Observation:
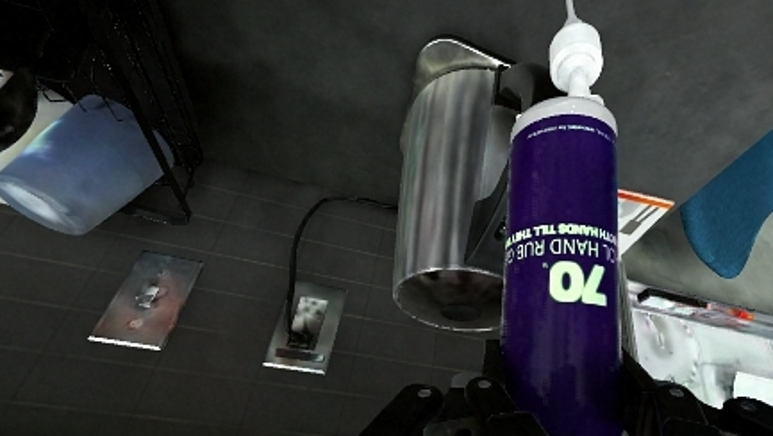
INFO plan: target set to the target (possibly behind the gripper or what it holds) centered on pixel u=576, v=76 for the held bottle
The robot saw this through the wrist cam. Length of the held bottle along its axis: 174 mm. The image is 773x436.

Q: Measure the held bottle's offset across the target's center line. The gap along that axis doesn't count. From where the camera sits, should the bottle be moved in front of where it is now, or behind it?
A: behind
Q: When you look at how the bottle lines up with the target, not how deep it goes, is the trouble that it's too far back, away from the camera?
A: No
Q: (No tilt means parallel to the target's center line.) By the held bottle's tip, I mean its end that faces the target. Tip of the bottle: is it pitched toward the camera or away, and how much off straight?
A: Toward, 14.0°
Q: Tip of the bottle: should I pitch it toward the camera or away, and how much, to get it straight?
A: Away, 14.0°
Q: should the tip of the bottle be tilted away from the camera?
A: yes
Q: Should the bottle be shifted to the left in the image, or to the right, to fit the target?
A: It should be shifted to the right.
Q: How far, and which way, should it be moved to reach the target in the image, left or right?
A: 9 mm right
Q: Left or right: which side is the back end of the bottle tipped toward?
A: Left
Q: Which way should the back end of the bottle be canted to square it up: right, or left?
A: It should be canted right.
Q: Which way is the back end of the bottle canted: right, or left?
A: It's canted left.
